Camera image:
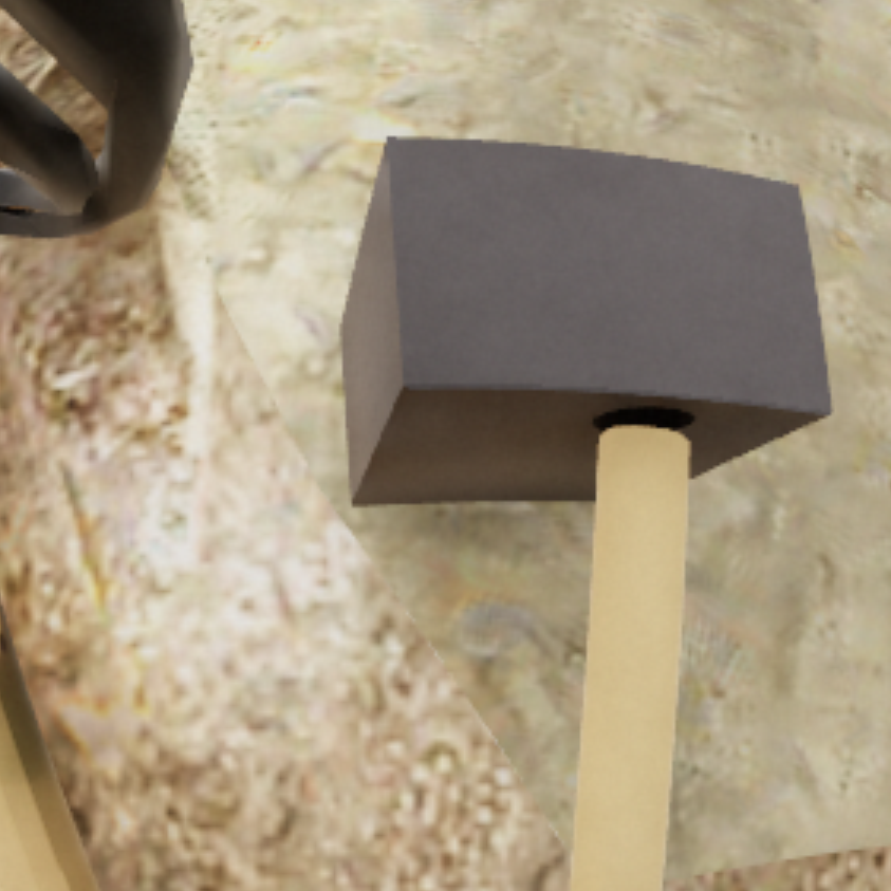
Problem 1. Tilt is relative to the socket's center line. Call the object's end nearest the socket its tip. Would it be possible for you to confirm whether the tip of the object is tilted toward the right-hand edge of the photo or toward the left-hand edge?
It is tilted toward the right-hand edge.
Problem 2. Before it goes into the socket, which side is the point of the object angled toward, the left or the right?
It's angled toward the right.
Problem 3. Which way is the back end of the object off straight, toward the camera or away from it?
Away from the camera, by 4.9°.
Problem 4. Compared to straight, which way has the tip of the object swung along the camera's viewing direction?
Toward the camera
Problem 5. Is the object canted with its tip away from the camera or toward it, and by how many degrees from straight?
Tip toward the camera, 4.9°
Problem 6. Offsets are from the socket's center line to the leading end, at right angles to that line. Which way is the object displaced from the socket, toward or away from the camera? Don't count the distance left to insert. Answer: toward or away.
away
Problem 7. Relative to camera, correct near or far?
Near
